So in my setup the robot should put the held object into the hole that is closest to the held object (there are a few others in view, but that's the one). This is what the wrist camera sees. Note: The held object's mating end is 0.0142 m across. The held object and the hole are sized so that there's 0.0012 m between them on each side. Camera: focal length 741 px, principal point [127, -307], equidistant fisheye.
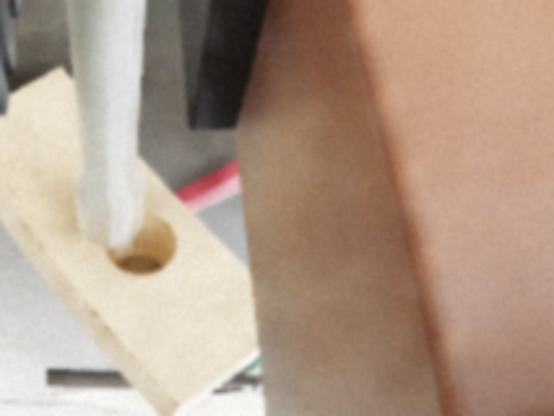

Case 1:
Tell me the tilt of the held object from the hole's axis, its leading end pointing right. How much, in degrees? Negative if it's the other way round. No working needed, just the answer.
0
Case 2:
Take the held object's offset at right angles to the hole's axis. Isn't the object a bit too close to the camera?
No
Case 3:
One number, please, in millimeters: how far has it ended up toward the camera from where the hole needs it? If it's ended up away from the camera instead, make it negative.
-4.5 mm
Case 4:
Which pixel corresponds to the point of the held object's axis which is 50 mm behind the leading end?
[108, 136]
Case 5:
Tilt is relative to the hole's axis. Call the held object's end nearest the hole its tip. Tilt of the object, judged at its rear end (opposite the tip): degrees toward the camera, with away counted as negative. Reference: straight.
2°
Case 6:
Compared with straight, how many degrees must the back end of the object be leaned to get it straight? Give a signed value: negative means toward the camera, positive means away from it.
+2°
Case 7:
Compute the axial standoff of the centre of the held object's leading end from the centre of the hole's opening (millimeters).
4.7 mm
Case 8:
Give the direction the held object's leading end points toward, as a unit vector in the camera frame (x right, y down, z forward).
[-0.01, 0.86, 0.52]
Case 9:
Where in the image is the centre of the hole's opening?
[140, 243]
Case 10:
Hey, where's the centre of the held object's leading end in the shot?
[109, 219]
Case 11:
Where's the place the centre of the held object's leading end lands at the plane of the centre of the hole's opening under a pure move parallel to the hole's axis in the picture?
[110, 226]
